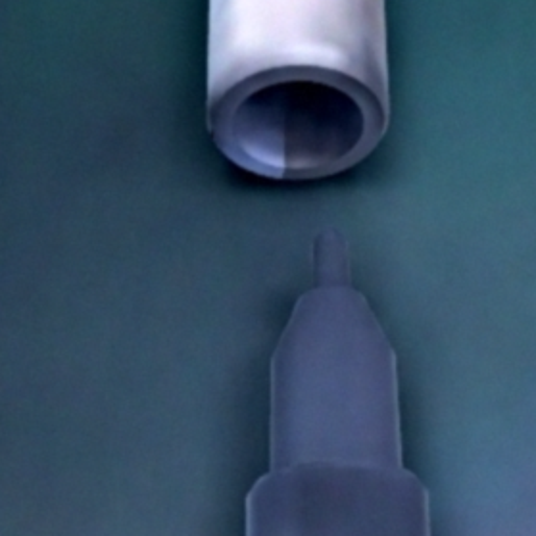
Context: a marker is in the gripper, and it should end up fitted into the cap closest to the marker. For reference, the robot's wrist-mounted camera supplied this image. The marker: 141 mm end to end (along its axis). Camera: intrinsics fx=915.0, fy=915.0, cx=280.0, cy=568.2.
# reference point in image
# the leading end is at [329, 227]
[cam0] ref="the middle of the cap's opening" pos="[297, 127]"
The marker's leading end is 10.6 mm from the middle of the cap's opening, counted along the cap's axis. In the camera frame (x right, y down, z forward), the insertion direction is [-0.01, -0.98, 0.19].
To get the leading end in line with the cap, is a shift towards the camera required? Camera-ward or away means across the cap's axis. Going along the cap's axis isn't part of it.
no

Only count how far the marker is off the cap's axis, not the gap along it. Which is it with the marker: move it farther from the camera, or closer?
Move it farther from the camera, 2.2 mm.

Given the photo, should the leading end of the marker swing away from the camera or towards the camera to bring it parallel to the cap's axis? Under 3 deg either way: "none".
none

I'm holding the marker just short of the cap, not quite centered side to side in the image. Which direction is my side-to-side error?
Rightward.

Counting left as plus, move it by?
2.5 mm

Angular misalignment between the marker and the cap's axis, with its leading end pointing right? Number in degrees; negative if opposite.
0

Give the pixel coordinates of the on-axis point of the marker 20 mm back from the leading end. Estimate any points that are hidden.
[335, 466]

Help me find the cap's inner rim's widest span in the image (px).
133 px

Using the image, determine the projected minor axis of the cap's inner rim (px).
87 px

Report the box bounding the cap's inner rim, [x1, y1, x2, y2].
[231, 80, 364, 168]

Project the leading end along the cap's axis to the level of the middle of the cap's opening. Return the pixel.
[326, 109]

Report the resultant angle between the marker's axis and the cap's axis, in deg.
1 deg
